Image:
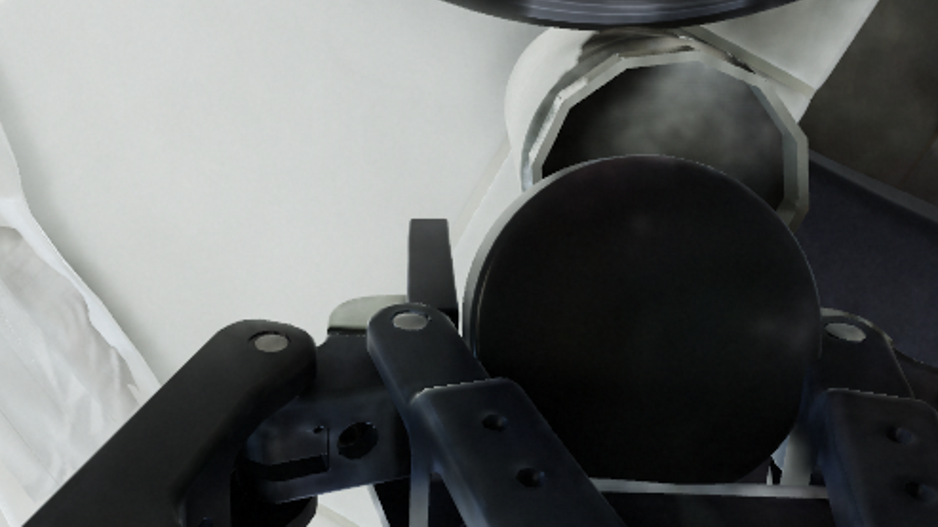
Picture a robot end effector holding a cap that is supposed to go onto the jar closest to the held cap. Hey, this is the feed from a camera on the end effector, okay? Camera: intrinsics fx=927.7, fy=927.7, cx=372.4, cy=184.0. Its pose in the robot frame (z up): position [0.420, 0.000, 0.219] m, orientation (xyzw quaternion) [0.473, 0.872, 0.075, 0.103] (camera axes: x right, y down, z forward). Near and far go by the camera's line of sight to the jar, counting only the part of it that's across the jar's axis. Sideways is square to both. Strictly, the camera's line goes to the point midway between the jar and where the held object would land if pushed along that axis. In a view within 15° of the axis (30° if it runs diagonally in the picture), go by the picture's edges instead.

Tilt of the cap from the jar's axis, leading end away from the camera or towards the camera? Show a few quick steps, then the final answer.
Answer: Leading end at (623, 320)
10 mm back along its center line: (645, 331)
If it were straight, that would be at (635, 349)
The difference has a component of 9.9 px towards the camera
At about 7.53 px/mm, that's 9.9 / 7.53 = 1.3 mm
Its back end leans asin(1.3 / 10) = 7° that way, so its leading end points away from the camera
=> away
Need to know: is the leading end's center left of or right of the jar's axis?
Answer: left
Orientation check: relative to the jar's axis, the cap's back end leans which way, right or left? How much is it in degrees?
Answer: right, 13°
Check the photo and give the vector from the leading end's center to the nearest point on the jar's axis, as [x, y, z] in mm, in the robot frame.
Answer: [-17.7, -3.4, 0.0]
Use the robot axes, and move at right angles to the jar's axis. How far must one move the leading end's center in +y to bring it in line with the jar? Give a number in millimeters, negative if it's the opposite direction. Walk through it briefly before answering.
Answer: Move right ≈ 14.5 mm, along [-0.90, 0.43, 0.00]
Move away from the camera ≈ -10.7 mm, along [0.43, 0.90, 0.00]
y: 14.5 × 0.43 + -10.7 × 0.9 = -3.4 mm
=> -3.4
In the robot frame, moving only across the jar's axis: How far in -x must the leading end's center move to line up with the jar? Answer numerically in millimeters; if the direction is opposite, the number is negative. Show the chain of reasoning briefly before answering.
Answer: Move right ≈ 14.5 mm, along [-0.90, 0.43, 0.00]
Move away from the camera ≈ -10.7 mm, along [0.43, 0.90, 0.00]
x: 14.5 × -0.9 + -10.7 × 0.43 = -17.7 mm
=> +17.7
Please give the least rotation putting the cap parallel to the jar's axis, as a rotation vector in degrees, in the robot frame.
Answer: [-1, 15, 0]
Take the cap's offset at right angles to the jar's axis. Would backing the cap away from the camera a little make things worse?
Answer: Yes
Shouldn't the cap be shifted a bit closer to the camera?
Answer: Yes
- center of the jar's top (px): (668, 186)
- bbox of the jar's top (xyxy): [532, 51, 810, 314]
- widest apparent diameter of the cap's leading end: 327 px
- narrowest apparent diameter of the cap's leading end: 322 px
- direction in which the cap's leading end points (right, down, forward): [-0.01, 0.00, 1.00]
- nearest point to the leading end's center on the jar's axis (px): (682, 202)
